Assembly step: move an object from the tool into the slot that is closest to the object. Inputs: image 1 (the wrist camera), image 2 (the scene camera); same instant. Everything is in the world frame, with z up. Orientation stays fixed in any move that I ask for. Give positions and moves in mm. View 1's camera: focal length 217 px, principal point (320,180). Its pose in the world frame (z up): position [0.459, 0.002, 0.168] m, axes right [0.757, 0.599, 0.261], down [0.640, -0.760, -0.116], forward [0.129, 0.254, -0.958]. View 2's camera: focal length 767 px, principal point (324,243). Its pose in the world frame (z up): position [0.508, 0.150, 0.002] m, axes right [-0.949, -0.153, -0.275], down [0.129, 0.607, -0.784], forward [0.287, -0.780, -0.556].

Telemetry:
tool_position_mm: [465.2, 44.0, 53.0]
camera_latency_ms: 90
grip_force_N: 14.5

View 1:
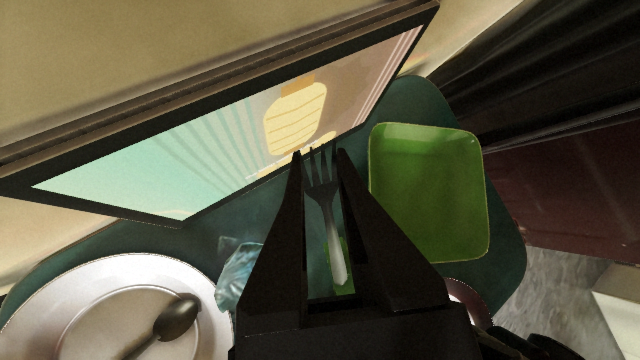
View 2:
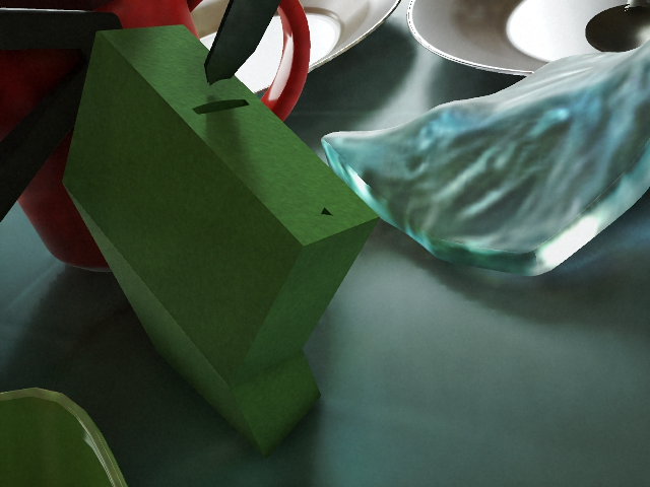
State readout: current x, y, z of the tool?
[465.2, 44.0, 53.0]
